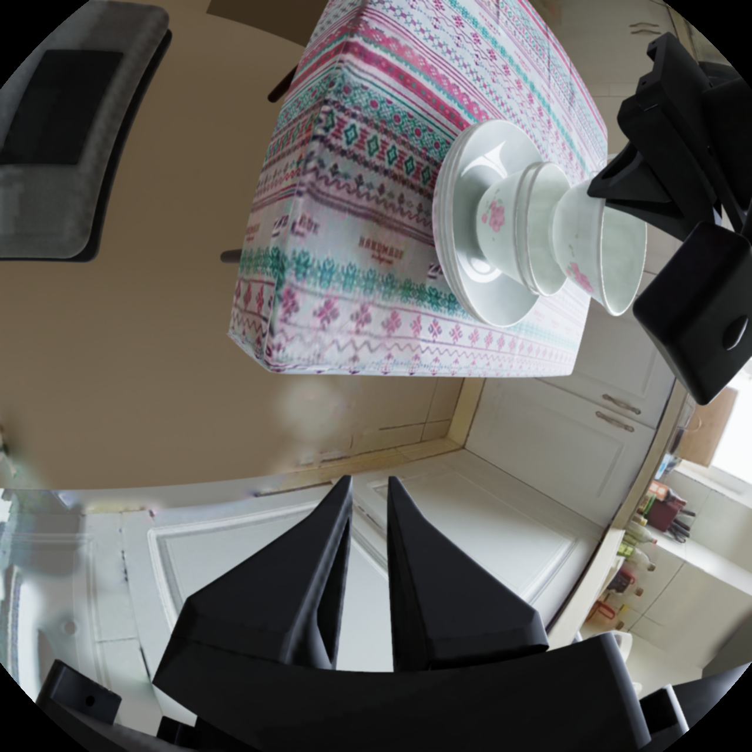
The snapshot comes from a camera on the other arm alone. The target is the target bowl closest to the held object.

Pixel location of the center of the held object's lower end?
(565, 232)

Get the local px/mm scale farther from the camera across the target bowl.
0.5

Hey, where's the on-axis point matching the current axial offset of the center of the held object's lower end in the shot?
(561, 231)

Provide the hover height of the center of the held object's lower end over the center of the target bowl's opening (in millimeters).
4.9 mm

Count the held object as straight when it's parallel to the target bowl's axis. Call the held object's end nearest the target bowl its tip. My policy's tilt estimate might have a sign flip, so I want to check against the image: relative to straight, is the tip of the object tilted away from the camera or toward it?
The tip is tilted away from the camera.

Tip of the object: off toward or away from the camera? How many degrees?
Away, 9°

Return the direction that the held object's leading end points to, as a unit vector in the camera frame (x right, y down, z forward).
[-0.48, -0.36, 0.80]

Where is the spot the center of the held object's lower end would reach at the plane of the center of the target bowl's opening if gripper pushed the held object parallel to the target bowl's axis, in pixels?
(559, 232)

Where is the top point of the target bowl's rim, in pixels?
(555, 166)

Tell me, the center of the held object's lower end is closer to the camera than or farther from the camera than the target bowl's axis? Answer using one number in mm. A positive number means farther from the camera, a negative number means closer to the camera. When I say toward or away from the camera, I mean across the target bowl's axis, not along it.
7.7

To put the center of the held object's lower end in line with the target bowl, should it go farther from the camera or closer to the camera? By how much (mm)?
closer, 7.7 mm

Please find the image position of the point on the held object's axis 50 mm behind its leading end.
(622, 241)

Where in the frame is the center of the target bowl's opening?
(556, 230)

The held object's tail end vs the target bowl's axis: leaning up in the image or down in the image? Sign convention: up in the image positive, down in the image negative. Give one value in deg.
0
